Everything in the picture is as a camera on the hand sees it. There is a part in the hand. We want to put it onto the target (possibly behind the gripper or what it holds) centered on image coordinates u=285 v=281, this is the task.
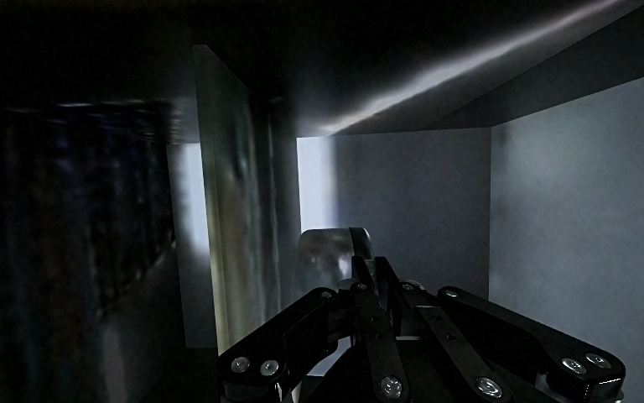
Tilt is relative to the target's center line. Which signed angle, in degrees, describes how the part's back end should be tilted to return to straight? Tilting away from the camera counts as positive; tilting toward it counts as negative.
-5°
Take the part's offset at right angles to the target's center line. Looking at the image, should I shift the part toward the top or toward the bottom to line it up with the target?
Shift it toward the top of the image.
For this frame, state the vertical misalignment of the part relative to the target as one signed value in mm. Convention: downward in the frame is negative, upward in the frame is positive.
-12.4 mm
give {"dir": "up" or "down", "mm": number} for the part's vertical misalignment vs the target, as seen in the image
{"dir": "down", "mm": 12.4}
